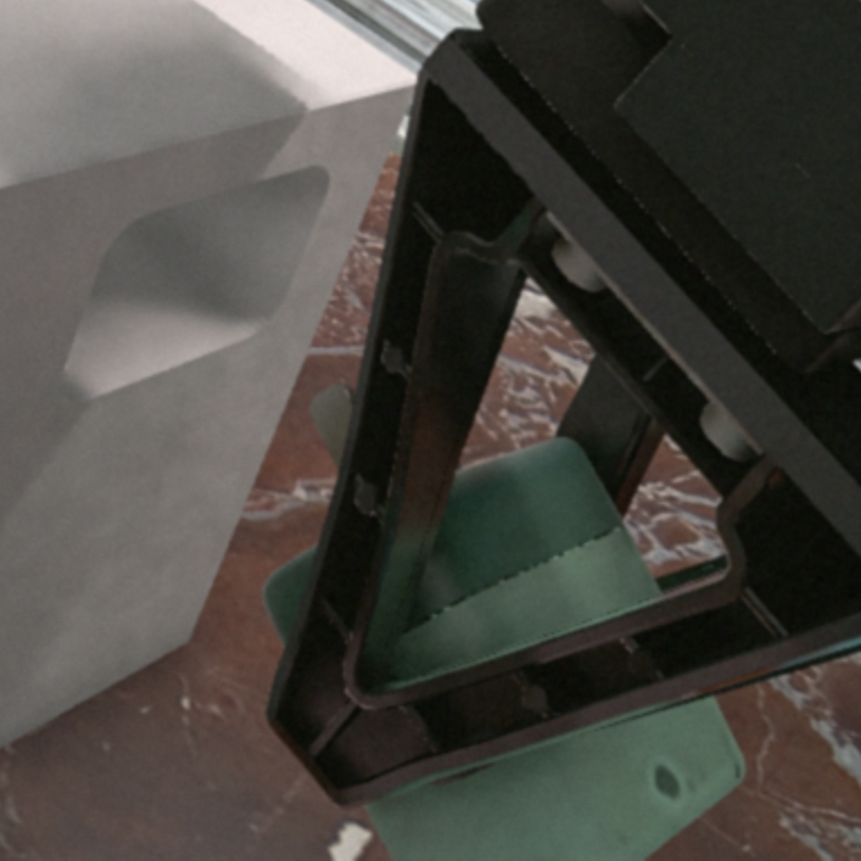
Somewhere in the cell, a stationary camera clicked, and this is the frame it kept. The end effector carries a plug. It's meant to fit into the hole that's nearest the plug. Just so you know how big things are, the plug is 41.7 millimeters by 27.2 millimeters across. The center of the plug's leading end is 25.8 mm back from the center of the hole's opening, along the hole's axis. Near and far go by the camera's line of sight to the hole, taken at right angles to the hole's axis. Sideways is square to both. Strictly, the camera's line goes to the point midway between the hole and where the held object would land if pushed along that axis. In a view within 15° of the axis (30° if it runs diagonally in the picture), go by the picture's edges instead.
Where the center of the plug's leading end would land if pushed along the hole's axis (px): x=205, y=264
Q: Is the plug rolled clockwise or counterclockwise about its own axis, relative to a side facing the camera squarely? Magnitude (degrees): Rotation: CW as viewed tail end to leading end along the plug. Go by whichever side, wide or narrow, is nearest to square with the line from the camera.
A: Counterclockwise, 34.4 degrees
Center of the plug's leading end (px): x=356, y=382
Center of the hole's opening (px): x=201, y=280
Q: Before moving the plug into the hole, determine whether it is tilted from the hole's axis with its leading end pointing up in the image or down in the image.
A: Up
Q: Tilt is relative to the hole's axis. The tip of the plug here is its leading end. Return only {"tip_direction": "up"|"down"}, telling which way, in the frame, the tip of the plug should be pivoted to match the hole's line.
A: {"tip_direction": "down"}
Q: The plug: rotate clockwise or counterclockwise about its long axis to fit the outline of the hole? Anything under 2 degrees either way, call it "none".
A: Counterclockwise
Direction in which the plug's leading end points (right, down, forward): [-0.47, -0.84, 0.26]
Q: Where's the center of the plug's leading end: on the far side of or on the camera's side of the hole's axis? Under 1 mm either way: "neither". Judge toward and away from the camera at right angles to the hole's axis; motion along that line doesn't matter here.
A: Camera's side
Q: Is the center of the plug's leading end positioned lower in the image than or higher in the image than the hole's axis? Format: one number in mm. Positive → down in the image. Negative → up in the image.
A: -2
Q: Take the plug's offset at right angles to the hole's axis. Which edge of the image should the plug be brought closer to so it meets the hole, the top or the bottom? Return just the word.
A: bottom
